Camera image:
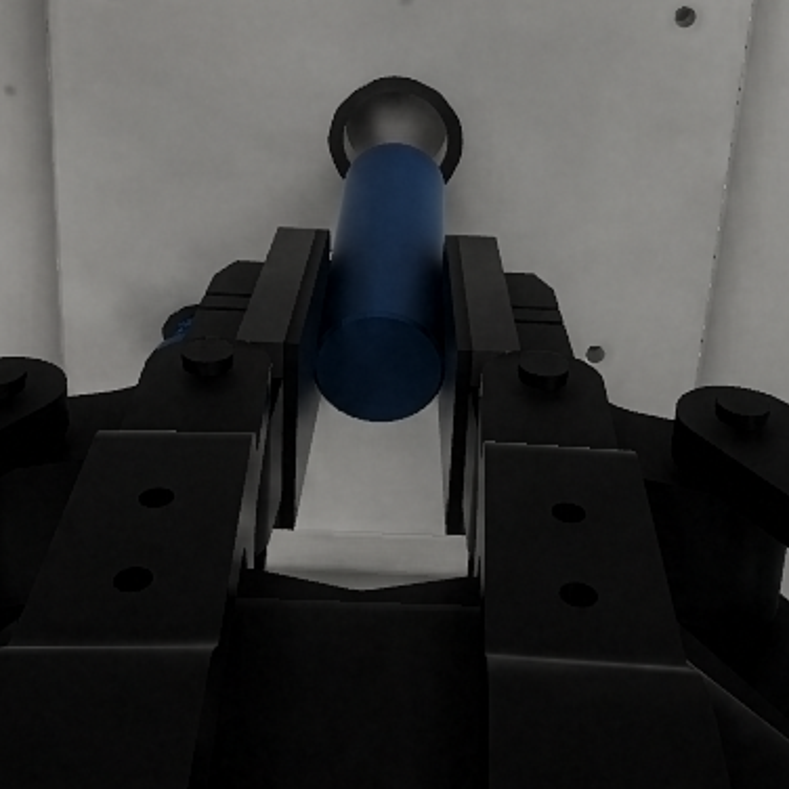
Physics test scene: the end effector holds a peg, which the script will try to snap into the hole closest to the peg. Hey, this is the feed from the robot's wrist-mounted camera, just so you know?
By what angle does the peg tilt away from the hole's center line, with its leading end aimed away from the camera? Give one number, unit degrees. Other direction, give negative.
-4
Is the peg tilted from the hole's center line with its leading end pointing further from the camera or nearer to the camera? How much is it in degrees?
4° nearer
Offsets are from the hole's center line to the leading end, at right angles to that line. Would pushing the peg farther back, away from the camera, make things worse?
Yes
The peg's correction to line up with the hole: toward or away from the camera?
Toward
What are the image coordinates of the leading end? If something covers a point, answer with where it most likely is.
(394, 187)
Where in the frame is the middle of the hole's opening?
(395, 141)
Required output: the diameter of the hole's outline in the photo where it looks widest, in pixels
105
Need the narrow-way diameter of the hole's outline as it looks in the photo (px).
98
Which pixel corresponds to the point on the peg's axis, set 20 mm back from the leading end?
(389, 249)
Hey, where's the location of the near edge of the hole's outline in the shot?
(398, 91)
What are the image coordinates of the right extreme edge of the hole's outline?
(448, 144)
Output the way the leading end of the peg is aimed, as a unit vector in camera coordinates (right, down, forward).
[0.00, -0.39, 0.92]
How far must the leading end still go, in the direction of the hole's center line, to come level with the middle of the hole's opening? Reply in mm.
7.2 mm
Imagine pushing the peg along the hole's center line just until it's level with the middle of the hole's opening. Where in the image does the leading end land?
(395, 171)
